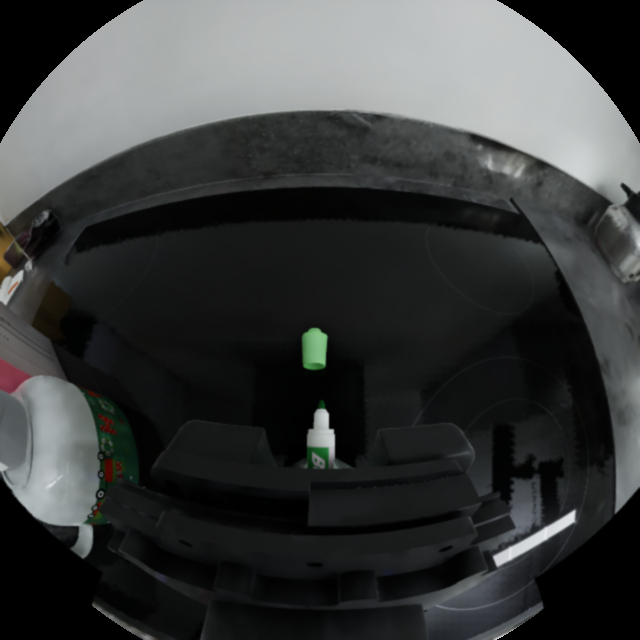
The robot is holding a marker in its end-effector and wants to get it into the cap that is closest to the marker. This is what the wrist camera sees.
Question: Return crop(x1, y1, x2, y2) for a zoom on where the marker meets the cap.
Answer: crop(270, 320, 400, 450)
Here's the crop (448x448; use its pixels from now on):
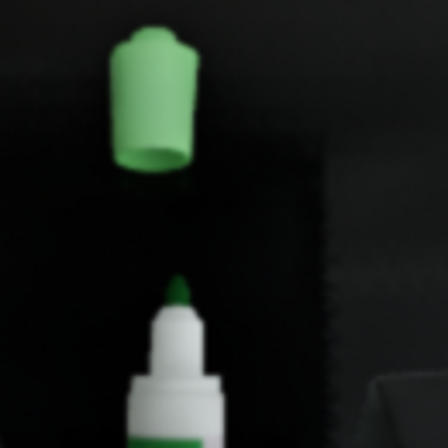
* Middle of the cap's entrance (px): [151, 159]
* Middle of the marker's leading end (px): [177, 275]
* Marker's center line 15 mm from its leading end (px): [176, 355]
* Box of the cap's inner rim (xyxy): [117, 147, 186, 170]
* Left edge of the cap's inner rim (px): [116, 158]
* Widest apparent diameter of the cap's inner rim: 69 px
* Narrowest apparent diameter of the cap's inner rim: 22 px
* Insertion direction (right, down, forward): [0.01, -0.87, 0.49]
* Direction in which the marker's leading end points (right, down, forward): [0.01, -0.90, 0.44]
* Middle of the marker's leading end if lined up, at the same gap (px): [150, 282]
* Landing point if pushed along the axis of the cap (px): [178, 149]
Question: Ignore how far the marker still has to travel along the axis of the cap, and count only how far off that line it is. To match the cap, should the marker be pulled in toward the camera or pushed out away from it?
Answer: Pushed out
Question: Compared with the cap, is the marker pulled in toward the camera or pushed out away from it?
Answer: Pulled in
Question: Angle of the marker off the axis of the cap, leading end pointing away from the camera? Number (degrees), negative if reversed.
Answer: -4
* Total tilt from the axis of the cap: 4 degrees
